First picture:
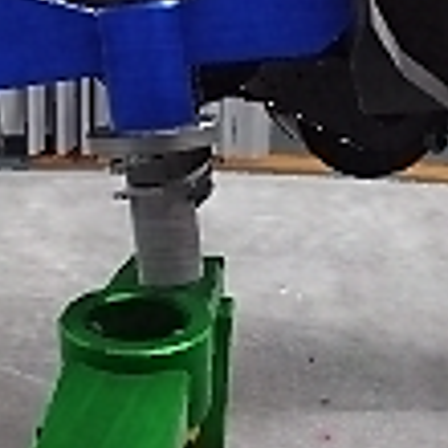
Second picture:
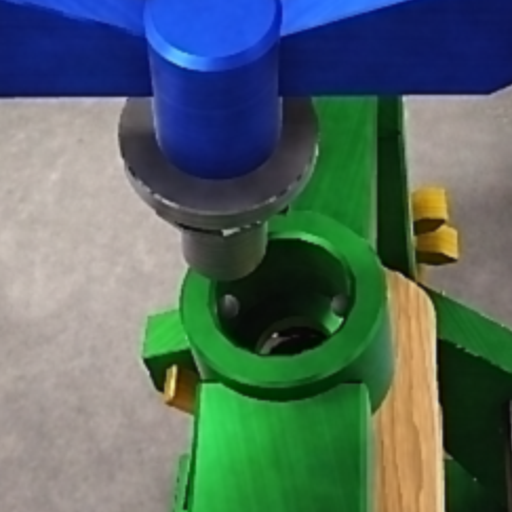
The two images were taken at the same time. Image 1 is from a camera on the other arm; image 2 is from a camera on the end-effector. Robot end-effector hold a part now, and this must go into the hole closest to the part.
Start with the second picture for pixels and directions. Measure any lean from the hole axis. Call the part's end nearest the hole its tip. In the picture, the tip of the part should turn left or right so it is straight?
right
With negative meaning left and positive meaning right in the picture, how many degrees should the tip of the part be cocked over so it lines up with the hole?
7°
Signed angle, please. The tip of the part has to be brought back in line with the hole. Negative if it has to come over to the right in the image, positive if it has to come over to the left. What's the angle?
-7°
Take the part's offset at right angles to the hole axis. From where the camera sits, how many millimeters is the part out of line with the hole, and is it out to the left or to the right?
6.3 mm, to the left
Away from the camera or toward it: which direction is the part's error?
Away from the camera.
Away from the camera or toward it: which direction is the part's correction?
Toward the camera.
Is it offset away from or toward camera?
Away
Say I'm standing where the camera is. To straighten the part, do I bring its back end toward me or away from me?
Away
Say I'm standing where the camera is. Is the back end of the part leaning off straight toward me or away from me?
Toward
